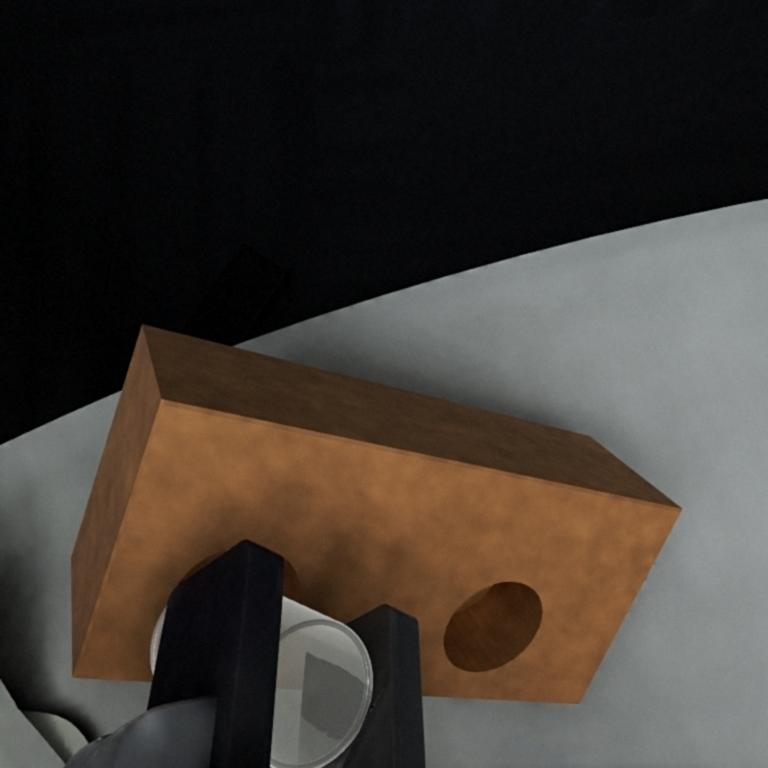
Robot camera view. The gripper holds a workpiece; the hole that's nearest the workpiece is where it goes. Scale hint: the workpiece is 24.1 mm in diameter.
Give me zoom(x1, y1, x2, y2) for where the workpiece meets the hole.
zoom(0, 388, 380, 768)
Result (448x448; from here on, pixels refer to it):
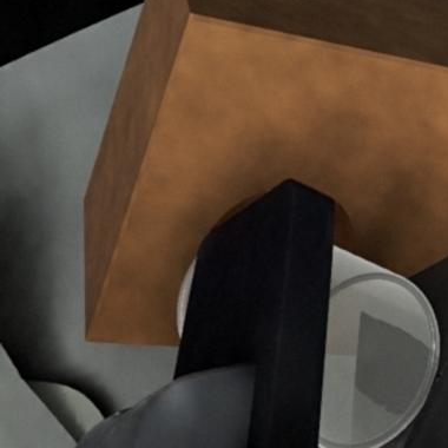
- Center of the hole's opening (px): [279, 252]
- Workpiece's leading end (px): [254, 299]
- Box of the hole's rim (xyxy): [200, 187, 353, 314]
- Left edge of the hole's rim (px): [202, 277]
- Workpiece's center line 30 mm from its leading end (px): [352, 354]
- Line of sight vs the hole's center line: 39.3°
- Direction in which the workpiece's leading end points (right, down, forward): [-0.59, 0.03, 0.81]
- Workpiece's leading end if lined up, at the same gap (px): [289, 285]
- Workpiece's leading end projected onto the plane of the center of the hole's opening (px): [245, 264]
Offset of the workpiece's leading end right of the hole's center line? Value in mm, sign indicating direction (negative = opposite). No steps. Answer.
-6
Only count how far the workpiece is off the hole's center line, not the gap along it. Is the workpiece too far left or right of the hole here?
left
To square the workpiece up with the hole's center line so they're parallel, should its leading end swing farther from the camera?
No
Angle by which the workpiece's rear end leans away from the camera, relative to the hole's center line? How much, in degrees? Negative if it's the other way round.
-19.8
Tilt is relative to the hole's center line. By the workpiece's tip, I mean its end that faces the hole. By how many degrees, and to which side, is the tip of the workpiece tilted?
20.2° to the left
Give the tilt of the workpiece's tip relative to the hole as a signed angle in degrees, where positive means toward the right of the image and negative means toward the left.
-20.2°
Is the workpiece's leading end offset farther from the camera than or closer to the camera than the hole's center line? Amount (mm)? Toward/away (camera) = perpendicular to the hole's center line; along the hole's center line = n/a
0 mm
